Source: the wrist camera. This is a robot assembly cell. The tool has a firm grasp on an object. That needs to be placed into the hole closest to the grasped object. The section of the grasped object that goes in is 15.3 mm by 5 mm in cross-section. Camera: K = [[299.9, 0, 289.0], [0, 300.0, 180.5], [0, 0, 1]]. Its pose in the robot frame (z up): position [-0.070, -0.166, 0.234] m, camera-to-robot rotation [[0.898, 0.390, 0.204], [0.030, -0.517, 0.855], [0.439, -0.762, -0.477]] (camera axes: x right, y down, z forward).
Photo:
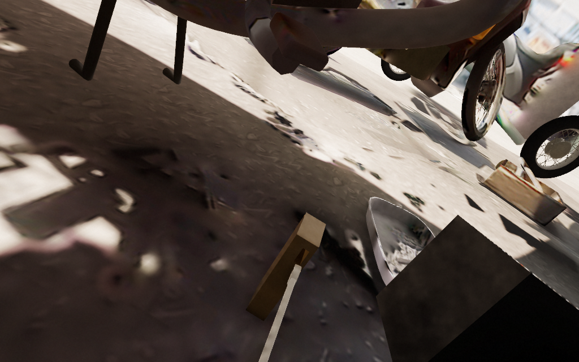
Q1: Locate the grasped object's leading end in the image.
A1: (296, 268)
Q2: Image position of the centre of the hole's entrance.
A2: (301, 256)
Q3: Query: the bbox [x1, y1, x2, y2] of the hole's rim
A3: [293, 248, 309, 265]
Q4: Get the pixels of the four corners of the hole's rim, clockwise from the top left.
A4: (303, 248), (309, 251), (299, 265), (293, 261)
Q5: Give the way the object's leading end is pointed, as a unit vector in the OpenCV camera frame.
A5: [0.26, -0.39, 0.88]
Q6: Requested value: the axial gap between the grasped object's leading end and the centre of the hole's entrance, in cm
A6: 0.72 cm
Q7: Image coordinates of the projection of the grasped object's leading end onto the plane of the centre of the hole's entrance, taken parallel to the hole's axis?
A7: (299, 262)
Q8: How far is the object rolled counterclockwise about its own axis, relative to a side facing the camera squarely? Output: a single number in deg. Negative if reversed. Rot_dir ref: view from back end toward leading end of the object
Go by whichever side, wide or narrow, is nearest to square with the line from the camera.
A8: -4
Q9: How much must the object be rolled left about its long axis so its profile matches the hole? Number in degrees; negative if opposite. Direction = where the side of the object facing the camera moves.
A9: -8
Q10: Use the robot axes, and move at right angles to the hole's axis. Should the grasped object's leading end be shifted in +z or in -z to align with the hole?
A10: +z
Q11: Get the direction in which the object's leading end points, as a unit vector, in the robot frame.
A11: [0.26, 0.97, -0.01]
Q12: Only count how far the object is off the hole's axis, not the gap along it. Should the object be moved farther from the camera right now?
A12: No
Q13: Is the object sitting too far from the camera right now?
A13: Yes
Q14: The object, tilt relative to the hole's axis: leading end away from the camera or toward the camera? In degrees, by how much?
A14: 0°
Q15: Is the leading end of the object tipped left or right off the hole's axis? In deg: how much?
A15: 0°
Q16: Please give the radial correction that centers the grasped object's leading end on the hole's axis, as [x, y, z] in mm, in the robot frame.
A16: [-1.2, 0.3, 6.2]
